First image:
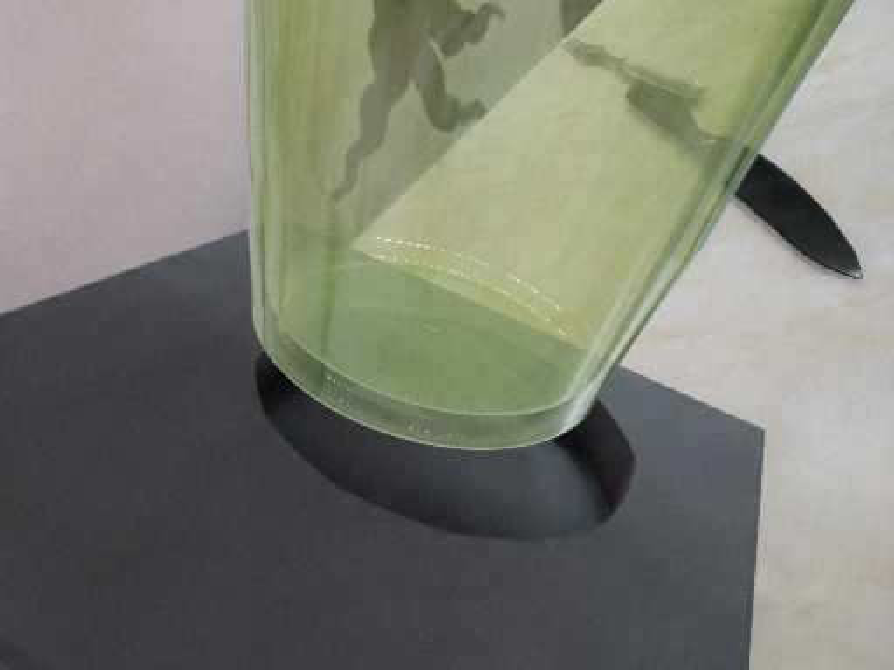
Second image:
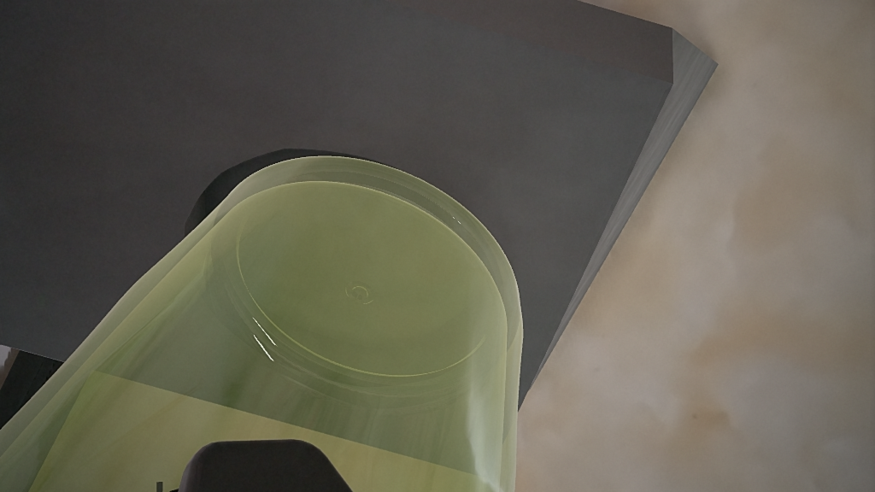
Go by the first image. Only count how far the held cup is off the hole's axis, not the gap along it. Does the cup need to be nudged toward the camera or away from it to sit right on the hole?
Toward it
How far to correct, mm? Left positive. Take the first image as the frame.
-7.2 mm
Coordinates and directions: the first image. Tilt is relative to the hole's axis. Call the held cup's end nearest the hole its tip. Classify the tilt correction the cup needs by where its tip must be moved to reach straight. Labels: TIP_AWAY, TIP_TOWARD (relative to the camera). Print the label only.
TIP_TOWARD
